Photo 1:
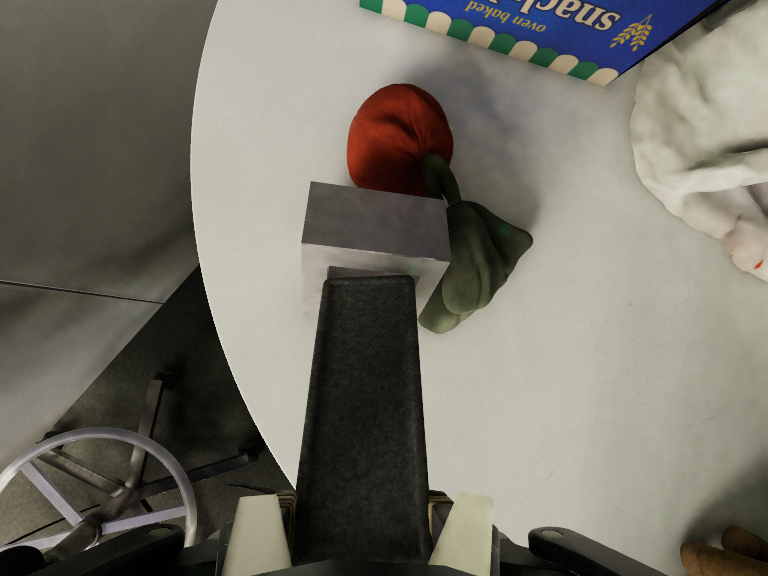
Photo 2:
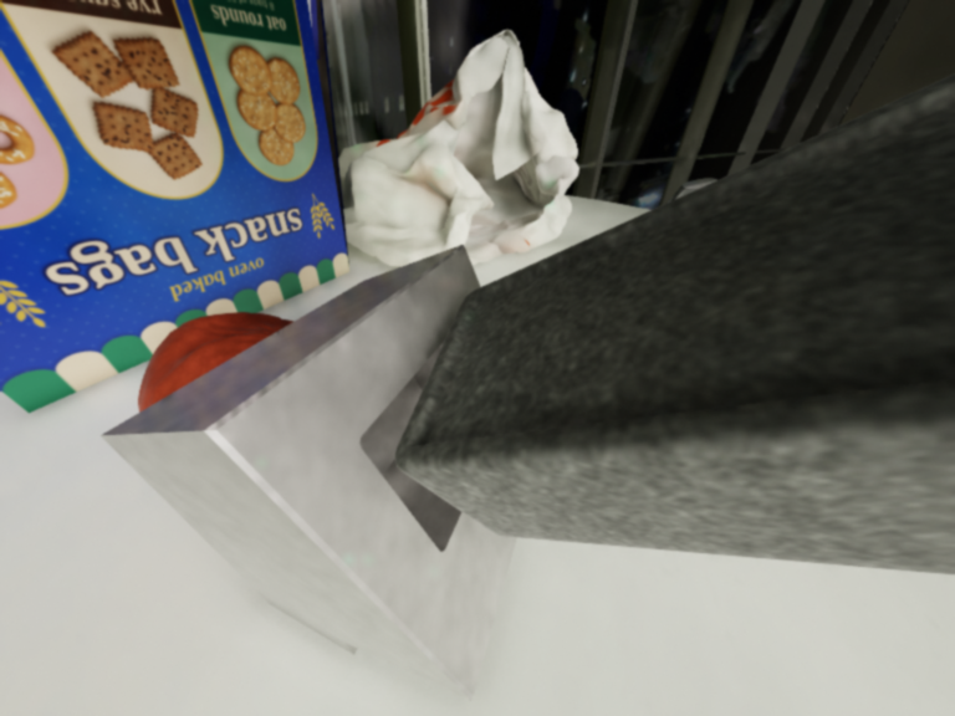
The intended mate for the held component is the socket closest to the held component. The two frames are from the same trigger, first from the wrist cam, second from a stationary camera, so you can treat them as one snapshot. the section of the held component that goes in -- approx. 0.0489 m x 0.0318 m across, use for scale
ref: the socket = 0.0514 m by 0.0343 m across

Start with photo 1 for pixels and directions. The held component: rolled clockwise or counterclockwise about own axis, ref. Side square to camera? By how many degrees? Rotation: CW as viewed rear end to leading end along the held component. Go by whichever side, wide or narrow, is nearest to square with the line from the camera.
Counterclockwise, 6 degrees
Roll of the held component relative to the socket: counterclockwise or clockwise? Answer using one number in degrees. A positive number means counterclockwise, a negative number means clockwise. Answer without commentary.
14
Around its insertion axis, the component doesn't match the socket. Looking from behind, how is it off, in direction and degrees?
Counter-clockwise by 14°
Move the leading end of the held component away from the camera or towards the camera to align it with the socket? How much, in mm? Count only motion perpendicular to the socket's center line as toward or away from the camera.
Away, 3 mm
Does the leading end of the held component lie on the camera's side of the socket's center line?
Yes
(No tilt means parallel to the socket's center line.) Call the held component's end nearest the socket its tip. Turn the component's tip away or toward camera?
toward
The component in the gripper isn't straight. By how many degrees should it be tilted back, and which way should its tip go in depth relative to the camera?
8°, tip toward the camera
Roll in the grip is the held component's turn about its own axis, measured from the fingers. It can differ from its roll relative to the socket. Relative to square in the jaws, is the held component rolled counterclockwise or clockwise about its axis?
Counterclockwise
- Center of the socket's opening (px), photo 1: (370, 287)
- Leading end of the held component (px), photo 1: (371, 293)
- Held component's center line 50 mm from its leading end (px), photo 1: (369, 375)
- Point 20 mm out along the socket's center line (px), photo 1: (369, 318)
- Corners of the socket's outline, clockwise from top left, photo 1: (327, 265), (421, 275), (406, 305), (324, 297)
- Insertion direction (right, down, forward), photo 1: [0.01, -0.85, 0.52]
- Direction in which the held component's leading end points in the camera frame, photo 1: [0.00, -0.77, 0.63]
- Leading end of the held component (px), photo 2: (474, 403)
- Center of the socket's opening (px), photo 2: (458, 414)
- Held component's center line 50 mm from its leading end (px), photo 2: (737, 351)
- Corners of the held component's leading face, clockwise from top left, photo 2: (462, 295), (522, 372), (489, 530), (386, 459)
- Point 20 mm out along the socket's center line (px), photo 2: (534, 410)
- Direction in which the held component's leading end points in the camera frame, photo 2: [-0.79, 0.23, 0.56]
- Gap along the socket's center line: 6 mm
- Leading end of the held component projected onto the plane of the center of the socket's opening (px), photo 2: (453, 404)
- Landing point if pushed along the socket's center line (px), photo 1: (371, 284)
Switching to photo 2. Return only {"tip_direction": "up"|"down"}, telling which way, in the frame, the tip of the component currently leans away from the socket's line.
{"tip_direction": "down"}
